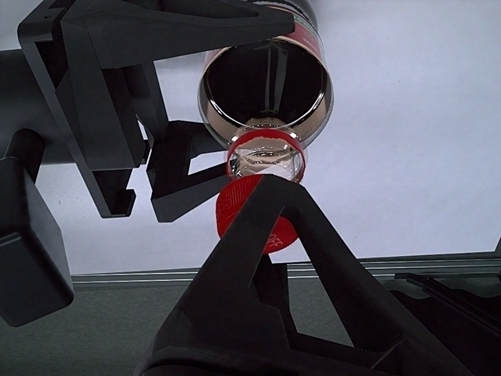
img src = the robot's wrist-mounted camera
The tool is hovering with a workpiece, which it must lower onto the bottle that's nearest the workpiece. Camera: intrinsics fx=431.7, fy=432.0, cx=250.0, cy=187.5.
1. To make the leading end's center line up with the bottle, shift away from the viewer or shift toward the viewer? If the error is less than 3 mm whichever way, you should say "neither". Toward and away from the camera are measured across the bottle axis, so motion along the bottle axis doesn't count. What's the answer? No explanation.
neither
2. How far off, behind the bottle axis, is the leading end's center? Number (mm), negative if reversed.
+1
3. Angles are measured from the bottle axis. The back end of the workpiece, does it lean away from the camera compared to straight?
Yes
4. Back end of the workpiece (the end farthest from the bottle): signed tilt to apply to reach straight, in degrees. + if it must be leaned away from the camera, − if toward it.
-4°
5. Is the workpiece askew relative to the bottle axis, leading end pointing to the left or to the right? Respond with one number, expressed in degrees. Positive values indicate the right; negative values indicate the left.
-6
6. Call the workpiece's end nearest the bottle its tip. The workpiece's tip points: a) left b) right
a
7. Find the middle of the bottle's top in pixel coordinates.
[266, 188]
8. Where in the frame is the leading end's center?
[258, 203]
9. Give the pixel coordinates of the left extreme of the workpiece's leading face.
[215, 206]
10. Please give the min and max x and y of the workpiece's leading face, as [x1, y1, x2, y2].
[215, 172, 300, 229]
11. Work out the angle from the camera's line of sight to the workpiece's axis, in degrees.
48°
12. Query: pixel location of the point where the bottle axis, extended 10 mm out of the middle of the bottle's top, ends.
[266, 207]
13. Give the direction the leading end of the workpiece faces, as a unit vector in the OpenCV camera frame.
[-0.09, -0.72, 0.69]
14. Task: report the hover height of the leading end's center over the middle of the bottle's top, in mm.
7 mm
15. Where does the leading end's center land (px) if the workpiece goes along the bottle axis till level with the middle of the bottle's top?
[258, 189]
